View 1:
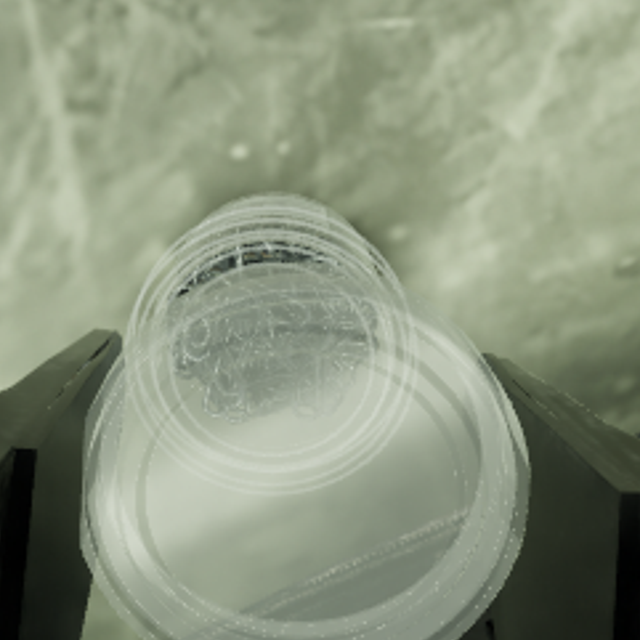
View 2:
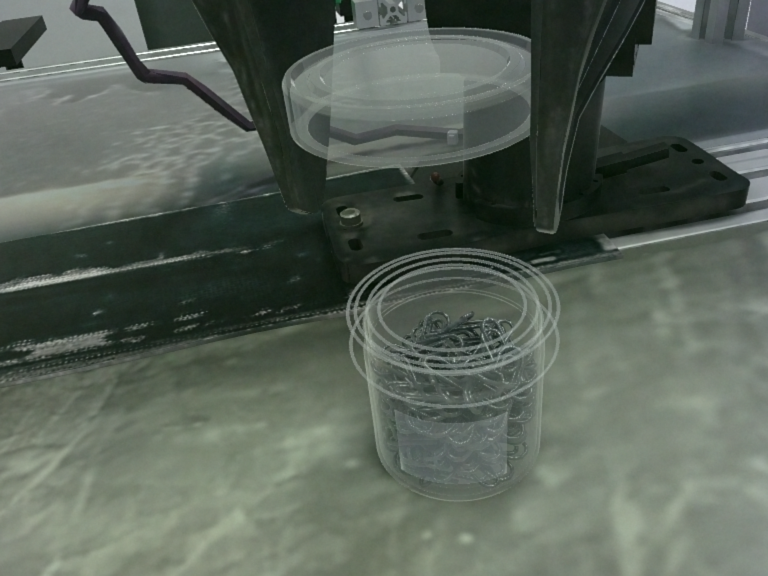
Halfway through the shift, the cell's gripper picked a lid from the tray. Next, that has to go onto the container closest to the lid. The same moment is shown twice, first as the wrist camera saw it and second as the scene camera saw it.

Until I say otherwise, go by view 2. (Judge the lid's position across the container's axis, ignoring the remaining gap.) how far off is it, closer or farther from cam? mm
closer, 4.1 mm
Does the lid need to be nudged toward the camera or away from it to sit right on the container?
Away from it
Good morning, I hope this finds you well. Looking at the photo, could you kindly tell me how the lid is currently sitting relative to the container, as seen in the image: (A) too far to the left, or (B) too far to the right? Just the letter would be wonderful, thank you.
A
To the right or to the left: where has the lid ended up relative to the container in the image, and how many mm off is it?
To the left, 5.8 mm
